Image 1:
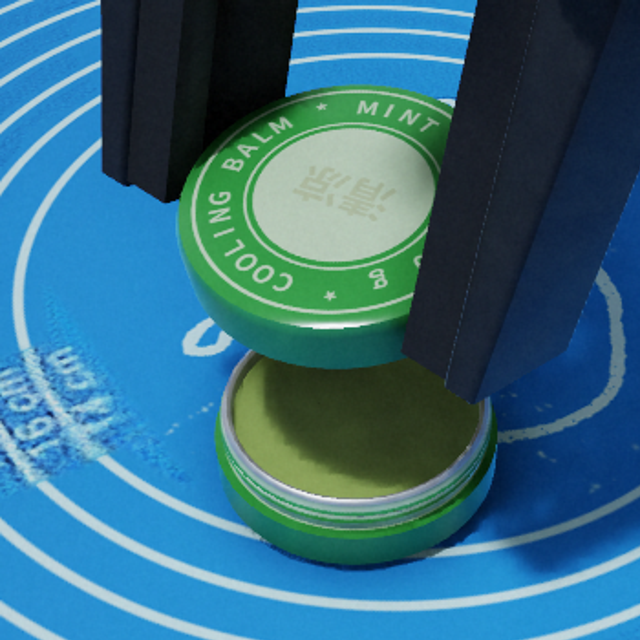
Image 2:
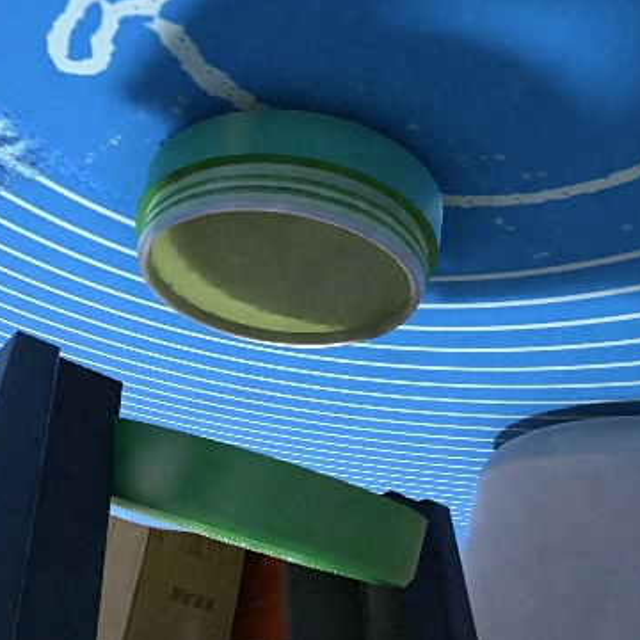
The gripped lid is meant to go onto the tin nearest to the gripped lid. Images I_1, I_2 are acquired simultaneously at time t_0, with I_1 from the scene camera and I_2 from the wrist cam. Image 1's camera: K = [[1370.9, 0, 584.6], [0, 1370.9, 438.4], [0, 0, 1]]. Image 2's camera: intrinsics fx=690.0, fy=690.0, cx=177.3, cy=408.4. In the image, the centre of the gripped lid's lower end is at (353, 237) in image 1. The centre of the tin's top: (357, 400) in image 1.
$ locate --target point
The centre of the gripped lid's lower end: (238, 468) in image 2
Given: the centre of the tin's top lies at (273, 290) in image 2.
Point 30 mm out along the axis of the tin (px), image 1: (352, 253)

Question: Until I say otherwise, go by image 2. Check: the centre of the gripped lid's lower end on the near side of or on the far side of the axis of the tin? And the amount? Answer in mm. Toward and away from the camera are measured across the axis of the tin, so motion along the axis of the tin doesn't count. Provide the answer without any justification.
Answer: Near side, 5.2 mm
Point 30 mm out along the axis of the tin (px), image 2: (237, 490)
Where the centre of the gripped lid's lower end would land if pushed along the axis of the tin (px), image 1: (357, 375)

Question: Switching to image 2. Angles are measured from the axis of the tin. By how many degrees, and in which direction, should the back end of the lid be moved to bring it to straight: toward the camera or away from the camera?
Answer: 7.6°, toward the camera

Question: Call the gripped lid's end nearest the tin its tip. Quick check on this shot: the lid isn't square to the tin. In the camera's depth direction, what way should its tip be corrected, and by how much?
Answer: Away from the camera, 7.6°
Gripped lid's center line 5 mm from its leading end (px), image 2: (227, 506)
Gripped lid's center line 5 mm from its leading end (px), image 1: (348, 213)
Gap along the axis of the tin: 28.3 mm

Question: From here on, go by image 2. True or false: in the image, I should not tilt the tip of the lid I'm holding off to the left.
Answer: False
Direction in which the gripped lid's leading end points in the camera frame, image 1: [0.00, 0.55, 0.83]
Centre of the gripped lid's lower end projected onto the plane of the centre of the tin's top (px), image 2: (273, 272)

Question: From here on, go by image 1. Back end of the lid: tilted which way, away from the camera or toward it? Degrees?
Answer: Toward the camera, 6.9°

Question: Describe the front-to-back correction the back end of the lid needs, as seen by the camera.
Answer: Leaning away from the camera
